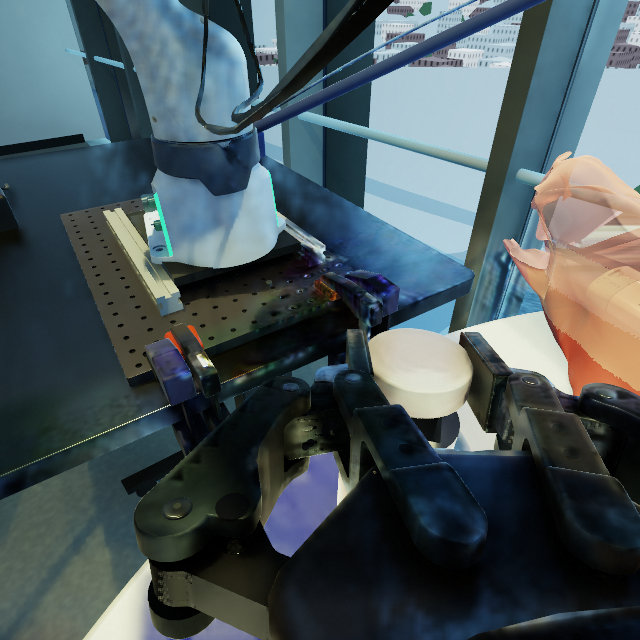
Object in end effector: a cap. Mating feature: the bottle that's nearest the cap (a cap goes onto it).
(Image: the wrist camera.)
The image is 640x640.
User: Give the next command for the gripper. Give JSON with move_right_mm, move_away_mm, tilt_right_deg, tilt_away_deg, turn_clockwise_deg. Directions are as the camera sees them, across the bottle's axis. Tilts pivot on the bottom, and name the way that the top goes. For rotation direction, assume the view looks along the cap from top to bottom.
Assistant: {"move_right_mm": 2.9, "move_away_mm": -3.8, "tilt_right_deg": 1, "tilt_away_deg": -6, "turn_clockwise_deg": 0}
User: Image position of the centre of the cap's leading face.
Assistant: (413, 382)
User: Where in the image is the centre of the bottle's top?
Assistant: (414, 415)
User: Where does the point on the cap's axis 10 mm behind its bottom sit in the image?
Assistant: (417, 360)
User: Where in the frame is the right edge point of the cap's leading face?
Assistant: (468, 393)
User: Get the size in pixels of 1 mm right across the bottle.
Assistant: 2.6
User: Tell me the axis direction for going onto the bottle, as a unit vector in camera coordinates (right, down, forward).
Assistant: [-0.01, 0.79, 0.61]
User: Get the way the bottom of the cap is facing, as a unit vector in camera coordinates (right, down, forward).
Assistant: [-0.02, 0.86, 0.51]
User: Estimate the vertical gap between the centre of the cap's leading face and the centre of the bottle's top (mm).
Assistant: 14.1
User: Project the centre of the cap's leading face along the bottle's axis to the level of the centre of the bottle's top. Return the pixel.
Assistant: (408, 406)
